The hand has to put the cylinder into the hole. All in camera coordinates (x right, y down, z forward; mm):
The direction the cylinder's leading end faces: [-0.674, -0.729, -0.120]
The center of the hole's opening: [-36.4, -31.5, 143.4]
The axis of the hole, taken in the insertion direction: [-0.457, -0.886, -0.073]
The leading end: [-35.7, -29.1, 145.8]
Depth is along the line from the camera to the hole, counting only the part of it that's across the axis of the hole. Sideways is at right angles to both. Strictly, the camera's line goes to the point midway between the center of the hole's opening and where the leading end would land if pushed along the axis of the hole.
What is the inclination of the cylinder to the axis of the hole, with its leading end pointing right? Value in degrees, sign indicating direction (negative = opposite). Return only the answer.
-15.6
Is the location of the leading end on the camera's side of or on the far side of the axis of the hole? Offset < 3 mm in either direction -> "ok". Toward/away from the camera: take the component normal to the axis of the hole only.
ok
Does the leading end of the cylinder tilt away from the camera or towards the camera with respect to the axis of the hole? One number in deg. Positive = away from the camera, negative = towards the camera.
-1.0
